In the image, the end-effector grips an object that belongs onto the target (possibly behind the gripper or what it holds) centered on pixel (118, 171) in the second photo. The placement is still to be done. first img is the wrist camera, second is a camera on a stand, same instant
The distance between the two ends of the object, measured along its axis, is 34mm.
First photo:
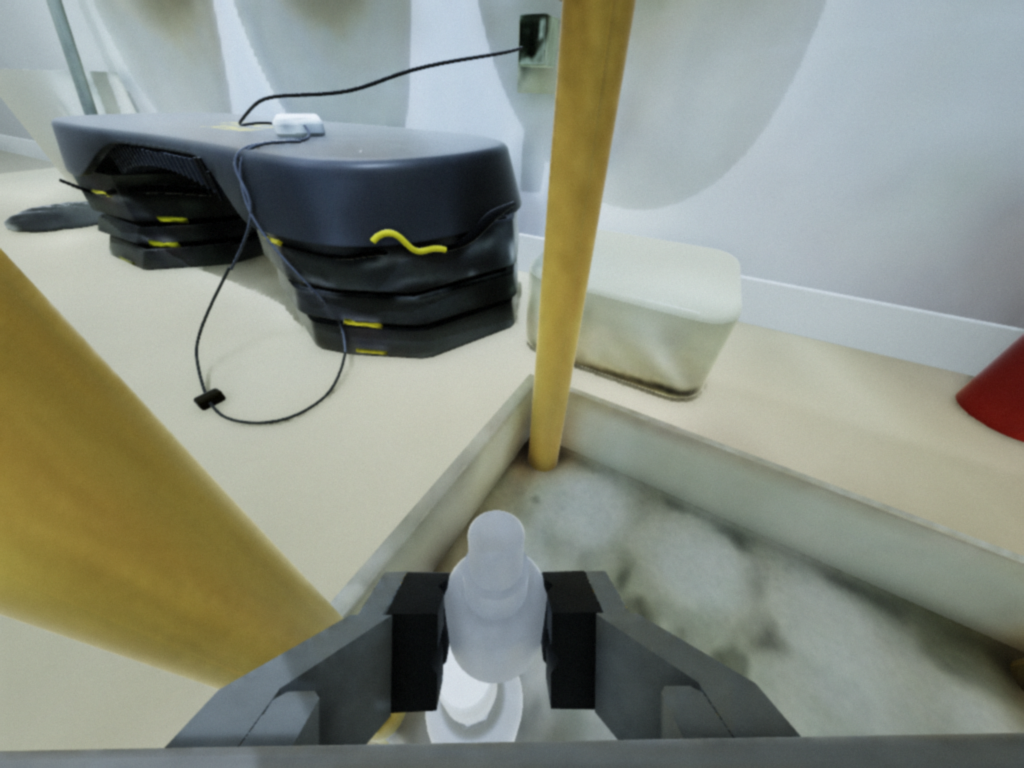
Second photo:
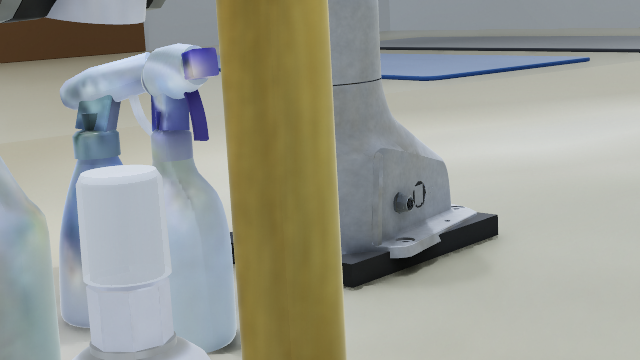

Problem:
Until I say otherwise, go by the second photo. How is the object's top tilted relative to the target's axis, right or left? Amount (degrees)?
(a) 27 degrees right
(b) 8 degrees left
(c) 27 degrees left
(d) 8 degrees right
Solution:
d
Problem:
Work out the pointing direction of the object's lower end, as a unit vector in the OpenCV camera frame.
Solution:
[-0.11, 0.96, 0.27]
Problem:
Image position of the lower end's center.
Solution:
(87, 14)
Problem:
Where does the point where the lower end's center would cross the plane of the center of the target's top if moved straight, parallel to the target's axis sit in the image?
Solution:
(102, 179)
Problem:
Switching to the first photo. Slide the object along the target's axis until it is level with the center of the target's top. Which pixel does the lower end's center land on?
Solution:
(497, 657)
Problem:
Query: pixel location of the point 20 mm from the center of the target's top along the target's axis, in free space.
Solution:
(459, 655)
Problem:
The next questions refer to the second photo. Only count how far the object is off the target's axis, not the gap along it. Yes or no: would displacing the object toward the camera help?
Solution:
No
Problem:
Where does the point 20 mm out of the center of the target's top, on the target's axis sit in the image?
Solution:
(109, 73)
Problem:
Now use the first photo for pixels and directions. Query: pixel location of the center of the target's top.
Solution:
(465, 671)
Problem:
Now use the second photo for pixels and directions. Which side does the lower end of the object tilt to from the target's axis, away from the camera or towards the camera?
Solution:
away
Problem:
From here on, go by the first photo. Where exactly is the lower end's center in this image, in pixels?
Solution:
(495, 625)
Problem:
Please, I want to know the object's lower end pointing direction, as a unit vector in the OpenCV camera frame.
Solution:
[-0.03, 0.87, 0.50]
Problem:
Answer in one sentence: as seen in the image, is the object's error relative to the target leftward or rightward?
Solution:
Its error is rightward.
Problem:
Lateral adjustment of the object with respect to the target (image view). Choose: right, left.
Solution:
Left
